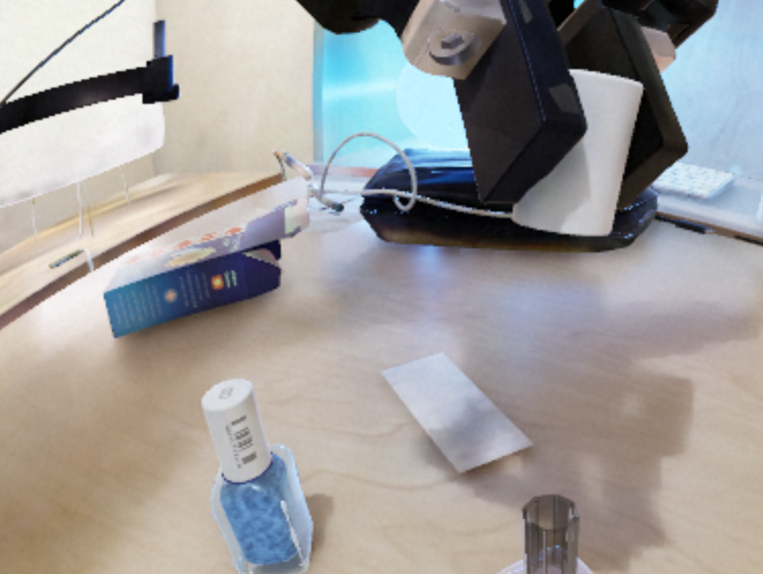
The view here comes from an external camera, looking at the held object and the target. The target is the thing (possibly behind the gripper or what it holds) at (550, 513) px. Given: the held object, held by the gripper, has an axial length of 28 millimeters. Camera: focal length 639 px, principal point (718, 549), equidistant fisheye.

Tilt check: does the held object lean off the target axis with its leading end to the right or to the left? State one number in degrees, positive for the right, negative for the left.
-5
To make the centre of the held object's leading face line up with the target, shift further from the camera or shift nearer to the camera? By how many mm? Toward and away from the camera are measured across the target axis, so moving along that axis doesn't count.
Nearer, 4.3 mm
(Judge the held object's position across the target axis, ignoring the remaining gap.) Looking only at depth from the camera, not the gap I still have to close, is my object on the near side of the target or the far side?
It's on the far side.
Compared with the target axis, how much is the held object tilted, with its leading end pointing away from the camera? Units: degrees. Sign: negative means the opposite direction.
-8
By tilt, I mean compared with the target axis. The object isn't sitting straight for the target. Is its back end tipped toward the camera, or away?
Away
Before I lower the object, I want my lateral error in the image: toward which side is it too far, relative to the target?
The left.
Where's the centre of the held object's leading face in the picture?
(561, 224)
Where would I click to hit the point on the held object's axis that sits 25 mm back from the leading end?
(590, 89)
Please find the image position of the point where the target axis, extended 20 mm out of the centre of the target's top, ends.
(552, 442)
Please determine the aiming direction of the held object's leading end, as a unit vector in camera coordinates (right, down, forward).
[-0.25, 0.78, 0.57]
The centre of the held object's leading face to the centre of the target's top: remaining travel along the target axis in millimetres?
65.1 mm
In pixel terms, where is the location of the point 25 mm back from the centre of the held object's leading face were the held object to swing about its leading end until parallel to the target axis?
(577, 87)
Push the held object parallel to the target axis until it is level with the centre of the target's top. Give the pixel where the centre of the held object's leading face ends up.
(546, 500)
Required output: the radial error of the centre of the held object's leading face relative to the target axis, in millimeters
4.4 mm
